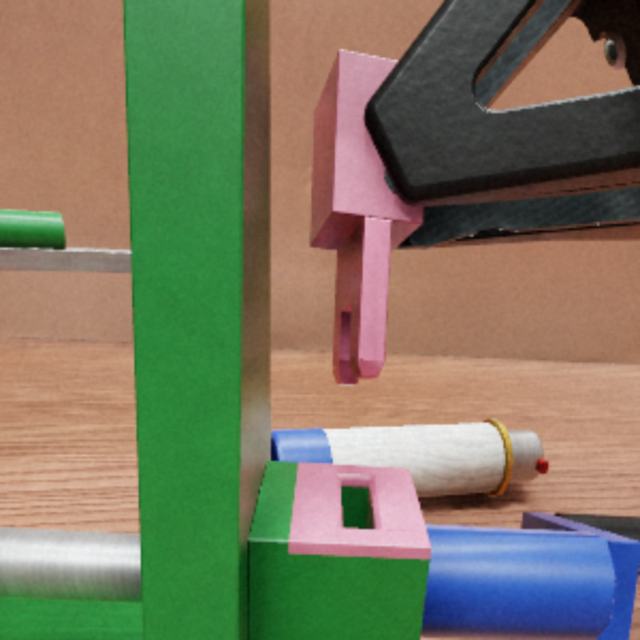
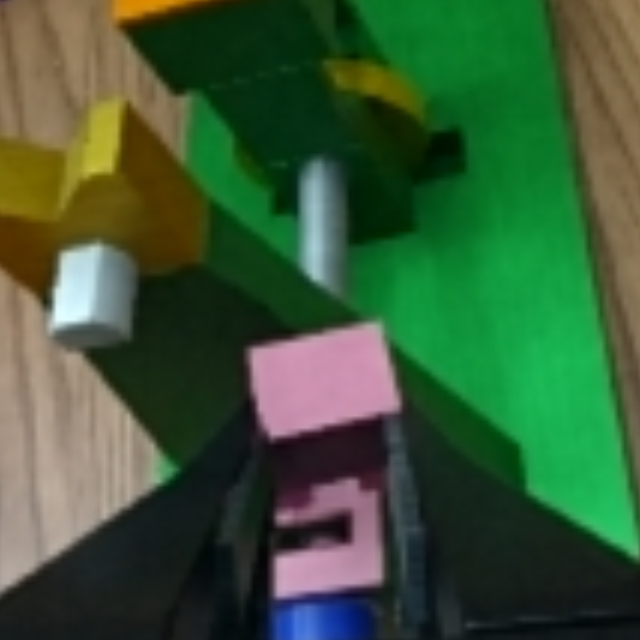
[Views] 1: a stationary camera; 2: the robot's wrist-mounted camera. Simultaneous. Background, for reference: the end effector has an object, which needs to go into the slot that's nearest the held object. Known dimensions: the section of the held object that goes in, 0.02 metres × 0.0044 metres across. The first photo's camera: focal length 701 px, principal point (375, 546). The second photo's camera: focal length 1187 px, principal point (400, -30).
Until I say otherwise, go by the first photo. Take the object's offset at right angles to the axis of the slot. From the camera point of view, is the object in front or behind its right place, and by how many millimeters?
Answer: Behind, 13 mm

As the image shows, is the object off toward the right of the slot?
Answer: No

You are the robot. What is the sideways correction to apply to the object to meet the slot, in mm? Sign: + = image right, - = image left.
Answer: +2 mm

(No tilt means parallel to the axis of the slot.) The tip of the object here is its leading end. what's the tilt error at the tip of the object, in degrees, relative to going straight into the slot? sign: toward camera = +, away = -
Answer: +18°
